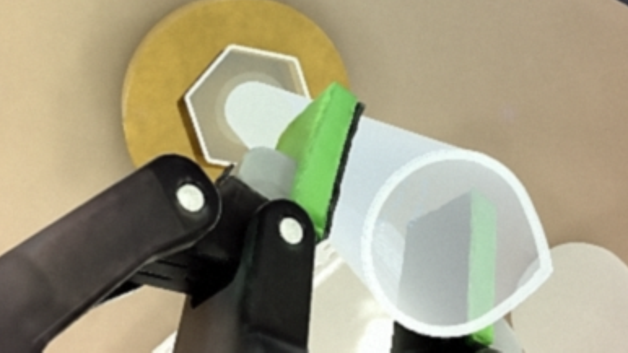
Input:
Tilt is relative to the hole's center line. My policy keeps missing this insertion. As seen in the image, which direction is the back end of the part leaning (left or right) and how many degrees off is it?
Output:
Left, 5 degrees

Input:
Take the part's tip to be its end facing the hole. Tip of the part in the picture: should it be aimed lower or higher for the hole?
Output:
higher

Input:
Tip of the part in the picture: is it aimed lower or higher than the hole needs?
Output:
lower

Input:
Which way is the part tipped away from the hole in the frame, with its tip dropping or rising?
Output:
dropping

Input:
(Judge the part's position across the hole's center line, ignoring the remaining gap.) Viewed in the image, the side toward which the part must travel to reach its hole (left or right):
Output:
Left

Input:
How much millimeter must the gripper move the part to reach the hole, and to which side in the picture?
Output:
3.1 mm to the left

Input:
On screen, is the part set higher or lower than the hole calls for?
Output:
higher

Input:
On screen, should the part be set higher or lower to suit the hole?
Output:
lower

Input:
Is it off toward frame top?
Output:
Yes
